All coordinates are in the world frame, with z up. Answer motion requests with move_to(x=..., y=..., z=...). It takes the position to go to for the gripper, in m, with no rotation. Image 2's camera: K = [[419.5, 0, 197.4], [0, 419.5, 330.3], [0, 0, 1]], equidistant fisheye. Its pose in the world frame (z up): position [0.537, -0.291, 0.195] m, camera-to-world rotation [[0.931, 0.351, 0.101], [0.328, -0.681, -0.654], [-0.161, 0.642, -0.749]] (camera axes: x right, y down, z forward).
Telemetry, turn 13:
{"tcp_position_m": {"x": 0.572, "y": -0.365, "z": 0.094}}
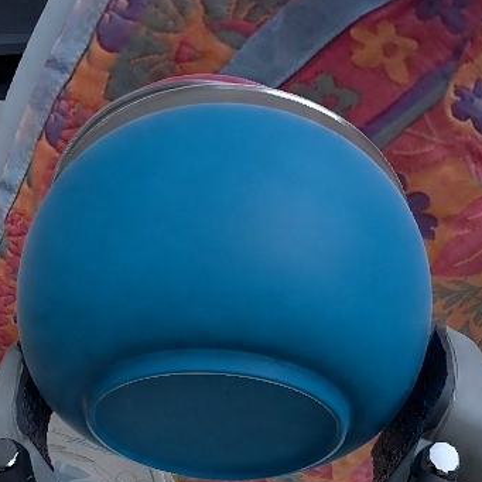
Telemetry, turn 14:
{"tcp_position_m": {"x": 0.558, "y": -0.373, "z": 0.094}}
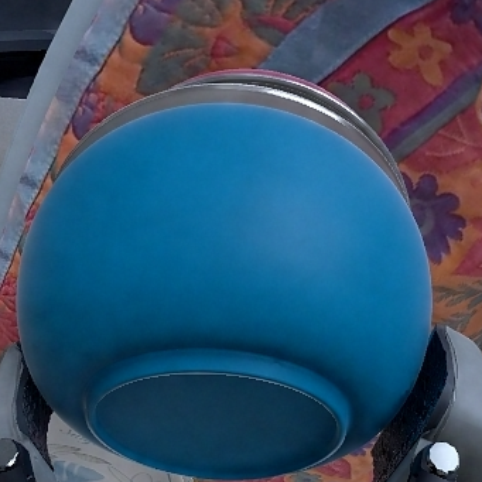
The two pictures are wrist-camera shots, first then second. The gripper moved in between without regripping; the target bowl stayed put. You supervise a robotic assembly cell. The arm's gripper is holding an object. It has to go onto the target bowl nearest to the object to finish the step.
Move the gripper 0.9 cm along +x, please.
move_to(x=0.567, y=-0.373, z=0.094)
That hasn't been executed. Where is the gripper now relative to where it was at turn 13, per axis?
{"x": -0.014, "y": -0.008, "z": 0.000}
